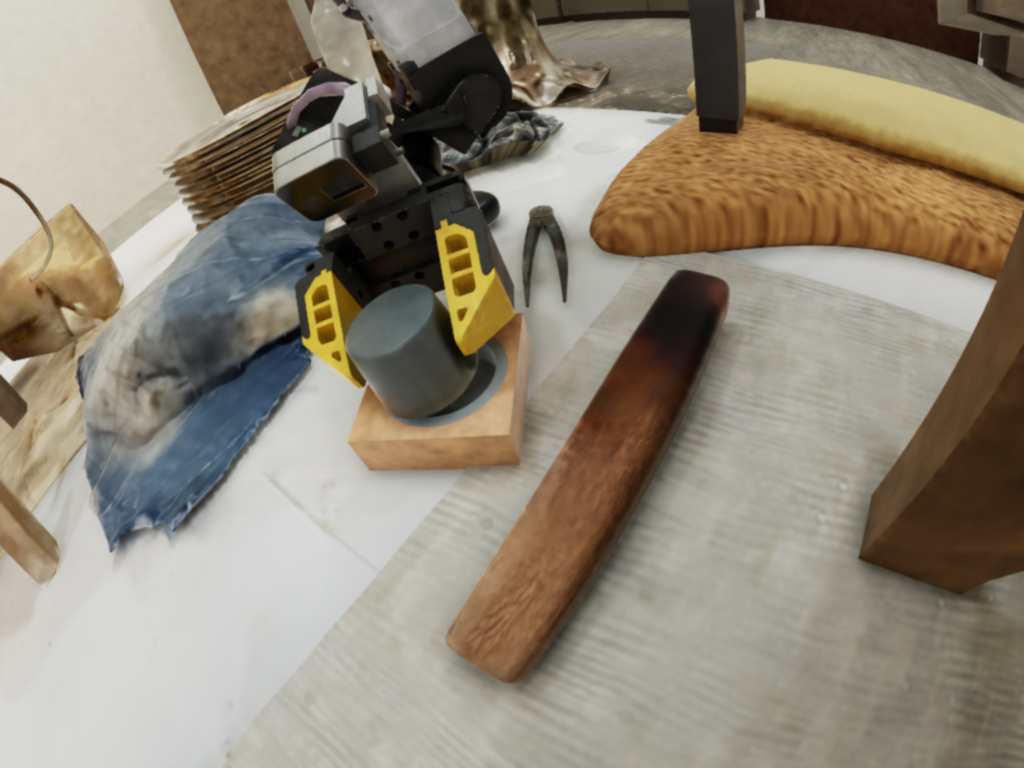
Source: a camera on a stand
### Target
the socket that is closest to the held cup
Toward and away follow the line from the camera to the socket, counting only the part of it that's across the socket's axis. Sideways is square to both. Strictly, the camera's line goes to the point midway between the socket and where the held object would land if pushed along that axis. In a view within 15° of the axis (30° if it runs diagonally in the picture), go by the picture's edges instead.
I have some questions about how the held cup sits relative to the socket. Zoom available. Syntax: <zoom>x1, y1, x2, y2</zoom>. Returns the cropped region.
<zoom>280, 230, 530, 480</zoom>
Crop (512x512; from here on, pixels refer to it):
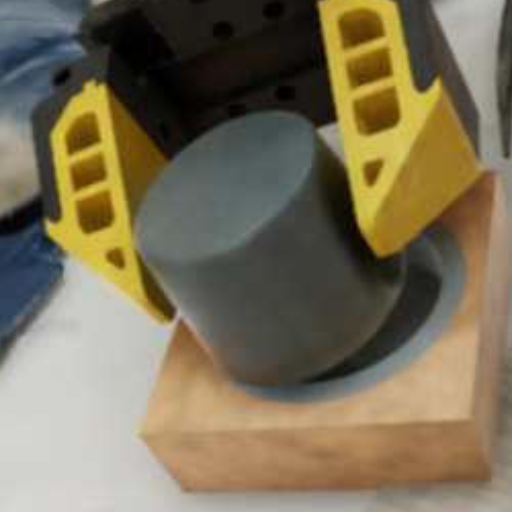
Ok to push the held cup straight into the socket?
No. Swing the held cup's tail end 9 degrees right, pivoting on its bottom. Move the held cup 7 mm right and 1 mm farther from the camera. Then push it straight in.
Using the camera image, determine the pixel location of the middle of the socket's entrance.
(332, 294)
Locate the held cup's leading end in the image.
(303, 294)
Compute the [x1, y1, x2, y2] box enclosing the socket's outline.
[228, 217, 442, 382]
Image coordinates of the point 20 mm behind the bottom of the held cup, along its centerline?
(267, 245)
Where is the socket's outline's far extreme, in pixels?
(302, 232)
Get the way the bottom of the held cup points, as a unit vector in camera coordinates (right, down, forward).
[0.35, 0.60, 0.72]
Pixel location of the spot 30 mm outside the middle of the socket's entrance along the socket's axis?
(295, 211)
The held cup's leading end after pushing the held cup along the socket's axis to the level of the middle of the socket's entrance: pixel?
(309, 306)
